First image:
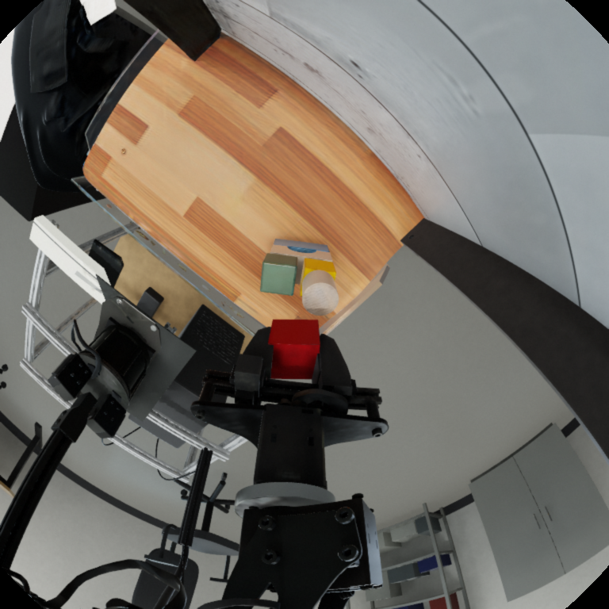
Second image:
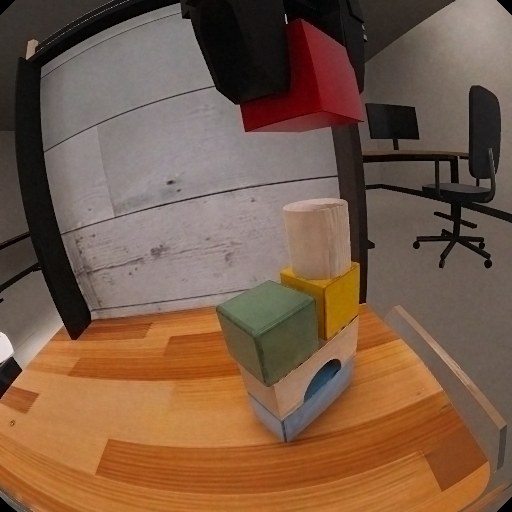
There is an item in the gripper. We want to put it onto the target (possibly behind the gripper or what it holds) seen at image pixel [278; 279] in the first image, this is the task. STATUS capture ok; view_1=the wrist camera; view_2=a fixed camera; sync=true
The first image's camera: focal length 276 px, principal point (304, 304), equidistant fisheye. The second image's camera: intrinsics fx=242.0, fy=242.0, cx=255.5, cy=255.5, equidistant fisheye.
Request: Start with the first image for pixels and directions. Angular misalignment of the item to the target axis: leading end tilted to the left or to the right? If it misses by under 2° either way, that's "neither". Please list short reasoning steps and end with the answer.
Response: Leading end at (295, 336)
20 mm back along its center line: (294, 354)
If it were straight, that would be at (294, 354)
The difference has a component of 0.3 px to the left
At about 1.56 px/mm, that's 0.3 / 1.56 = 0.2 mm
Its tail end leans asin(0.2 / 20) = 1° that way, so its leading end points to the right
So: neither
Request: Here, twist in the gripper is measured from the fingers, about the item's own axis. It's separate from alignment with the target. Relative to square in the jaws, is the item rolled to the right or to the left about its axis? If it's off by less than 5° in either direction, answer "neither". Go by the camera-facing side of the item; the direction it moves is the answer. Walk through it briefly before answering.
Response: Across its leading end, its midline runs from (273, 336) to (317, 337)
Square in the fingers, that would run from (273, 334) to (317, 339)
So it's rolled about 8° to the left
So: Left
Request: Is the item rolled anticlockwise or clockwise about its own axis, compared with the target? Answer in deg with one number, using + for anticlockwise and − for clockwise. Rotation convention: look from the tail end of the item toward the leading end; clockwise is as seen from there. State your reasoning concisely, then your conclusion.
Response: Across its leading end, its midline runs from (273, 336) to (317, 337)
Matched to the target, that would run from (273, 334) to (317, 339)
So it's rolled about 8° anticlockwise
So: 8
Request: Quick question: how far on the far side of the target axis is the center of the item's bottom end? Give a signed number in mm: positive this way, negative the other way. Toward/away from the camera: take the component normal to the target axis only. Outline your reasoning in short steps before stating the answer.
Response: The first image: leading end at (295, 336), target at (278, 279)
The second image: leading end at (308, 124), target at (263, 301)
Let g be the gap along the axis, d the offset away from the first image's camera, and s the offset to the right in the first image
s ≈ 18.2 mm
In the first image it looks 36.6 mm out along the axis: 0.38 g + 0.92 d - 0.09 s = 36.6
In the second image it looks 51.6 mm out along the axis: 0.86 g - 0.42 d + 0.29 s = 51.6
Solving: g = 61.7 mm, d = 16.1 mm
So: 16.1
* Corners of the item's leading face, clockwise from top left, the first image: (272, 319), (318, 319), (316, 353), (274, 352)
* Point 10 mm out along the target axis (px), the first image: (277, 284)
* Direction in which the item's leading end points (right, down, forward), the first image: [0.00, -0.46, 0.89]
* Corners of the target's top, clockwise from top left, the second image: (213, 304), (269, 277), (317, 295), (255, 335)
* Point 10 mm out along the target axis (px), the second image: (259, 278)
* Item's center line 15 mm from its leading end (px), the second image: (300, 82)
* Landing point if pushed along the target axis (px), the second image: (325, 292)
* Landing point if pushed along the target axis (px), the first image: (296, 298)
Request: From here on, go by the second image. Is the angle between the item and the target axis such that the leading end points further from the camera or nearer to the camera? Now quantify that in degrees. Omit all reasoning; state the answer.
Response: Further, 1°
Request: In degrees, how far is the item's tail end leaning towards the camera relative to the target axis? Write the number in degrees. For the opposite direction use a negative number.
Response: 1
